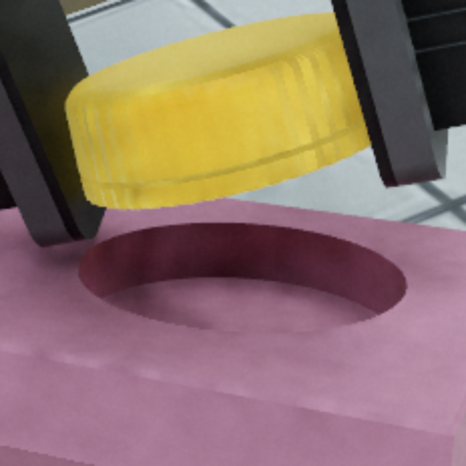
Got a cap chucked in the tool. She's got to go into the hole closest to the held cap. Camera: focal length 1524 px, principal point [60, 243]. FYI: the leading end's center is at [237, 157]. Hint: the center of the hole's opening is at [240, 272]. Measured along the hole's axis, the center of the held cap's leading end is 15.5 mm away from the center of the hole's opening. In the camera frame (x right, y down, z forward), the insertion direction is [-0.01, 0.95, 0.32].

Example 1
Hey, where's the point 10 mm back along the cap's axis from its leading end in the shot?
[218, 81]
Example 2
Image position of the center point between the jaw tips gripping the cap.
[231, 141]
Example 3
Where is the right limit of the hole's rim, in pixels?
[406, 281]
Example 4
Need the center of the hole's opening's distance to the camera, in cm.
20.0 cm
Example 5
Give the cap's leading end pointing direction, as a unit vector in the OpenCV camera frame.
[0.26, 0.94, 0.23]
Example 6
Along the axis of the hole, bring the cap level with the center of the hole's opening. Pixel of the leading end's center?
[231, 272]
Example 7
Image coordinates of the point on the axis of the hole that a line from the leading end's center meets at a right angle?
[246, 156]
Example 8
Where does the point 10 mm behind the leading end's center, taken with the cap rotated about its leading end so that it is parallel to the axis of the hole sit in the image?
[241, 79]
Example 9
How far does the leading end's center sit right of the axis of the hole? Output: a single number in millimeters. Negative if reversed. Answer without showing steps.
-1
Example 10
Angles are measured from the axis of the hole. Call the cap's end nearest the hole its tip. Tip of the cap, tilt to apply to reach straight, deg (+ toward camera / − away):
-2°
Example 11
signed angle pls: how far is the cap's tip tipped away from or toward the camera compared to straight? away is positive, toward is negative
-2°
